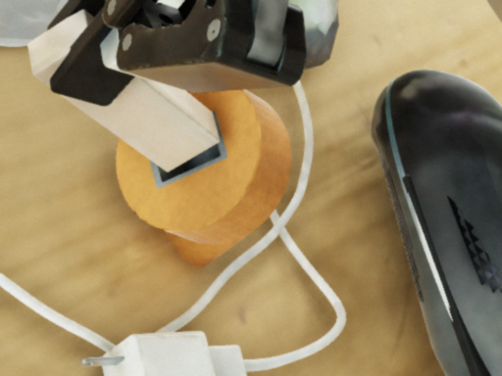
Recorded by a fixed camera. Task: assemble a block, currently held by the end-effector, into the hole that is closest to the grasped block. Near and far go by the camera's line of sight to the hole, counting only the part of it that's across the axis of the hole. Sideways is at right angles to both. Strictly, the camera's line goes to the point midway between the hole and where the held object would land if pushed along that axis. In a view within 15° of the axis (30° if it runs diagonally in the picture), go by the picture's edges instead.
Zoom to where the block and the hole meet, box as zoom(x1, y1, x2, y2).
zoom(90, 60, 260, 230)
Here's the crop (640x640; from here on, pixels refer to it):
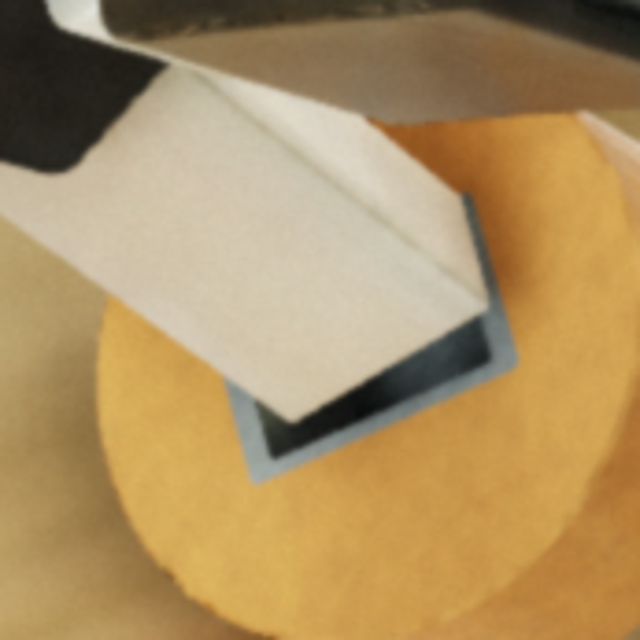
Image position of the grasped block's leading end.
(377, 311)
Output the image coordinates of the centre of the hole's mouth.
(360, 338)
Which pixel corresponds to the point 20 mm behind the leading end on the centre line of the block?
(255, 218)
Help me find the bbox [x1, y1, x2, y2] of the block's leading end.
[264, 195, 493, 427]
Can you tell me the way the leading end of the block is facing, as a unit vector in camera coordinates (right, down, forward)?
[0.53, 0.41, 0.75]
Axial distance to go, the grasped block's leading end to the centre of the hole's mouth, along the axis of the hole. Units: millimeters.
5.8 mm
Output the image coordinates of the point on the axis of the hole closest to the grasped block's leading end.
(331, 324)
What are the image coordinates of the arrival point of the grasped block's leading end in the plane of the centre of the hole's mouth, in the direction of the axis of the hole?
(406, 325)
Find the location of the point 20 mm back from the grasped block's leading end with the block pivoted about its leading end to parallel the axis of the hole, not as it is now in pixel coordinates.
(272, 258)
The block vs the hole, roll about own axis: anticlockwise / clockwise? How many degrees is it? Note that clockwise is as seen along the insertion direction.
5° anticlockwise
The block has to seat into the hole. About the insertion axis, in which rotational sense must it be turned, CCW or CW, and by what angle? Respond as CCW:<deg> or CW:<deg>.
CW:5
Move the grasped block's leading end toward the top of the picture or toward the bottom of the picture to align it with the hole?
down
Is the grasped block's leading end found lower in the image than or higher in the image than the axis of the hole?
higher
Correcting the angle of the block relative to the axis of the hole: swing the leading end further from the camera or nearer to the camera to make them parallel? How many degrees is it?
12° further
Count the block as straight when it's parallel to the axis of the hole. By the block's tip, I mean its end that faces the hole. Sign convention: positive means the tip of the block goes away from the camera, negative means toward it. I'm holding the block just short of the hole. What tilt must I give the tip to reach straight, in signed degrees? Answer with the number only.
12
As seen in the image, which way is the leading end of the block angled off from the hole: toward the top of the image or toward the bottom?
bottom
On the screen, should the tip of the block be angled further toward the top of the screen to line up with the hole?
Yes
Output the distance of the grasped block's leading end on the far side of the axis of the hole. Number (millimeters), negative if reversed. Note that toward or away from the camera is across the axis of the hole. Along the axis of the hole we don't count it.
-3.9
